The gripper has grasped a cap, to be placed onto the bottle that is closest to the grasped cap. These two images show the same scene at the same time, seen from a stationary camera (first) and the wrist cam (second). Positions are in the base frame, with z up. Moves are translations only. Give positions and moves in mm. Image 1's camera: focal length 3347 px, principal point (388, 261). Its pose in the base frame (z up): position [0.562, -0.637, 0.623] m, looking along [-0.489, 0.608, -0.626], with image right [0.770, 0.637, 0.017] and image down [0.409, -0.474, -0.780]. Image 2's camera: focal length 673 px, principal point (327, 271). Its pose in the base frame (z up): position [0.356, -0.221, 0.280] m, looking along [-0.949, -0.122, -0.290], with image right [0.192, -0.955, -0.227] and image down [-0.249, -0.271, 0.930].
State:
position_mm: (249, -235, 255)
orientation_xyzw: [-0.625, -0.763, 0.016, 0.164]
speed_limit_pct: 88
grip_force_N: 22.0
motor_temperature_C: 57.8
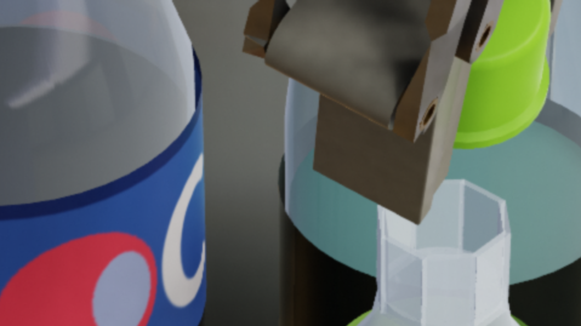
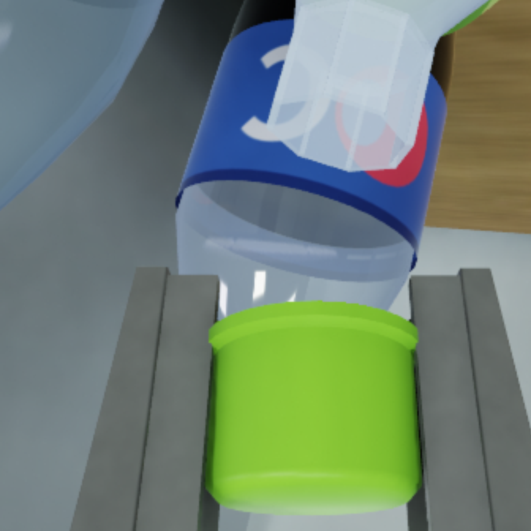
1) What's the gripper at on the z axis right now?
255 mm
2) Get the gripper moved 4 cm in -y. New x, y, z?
(249, -275, 255)
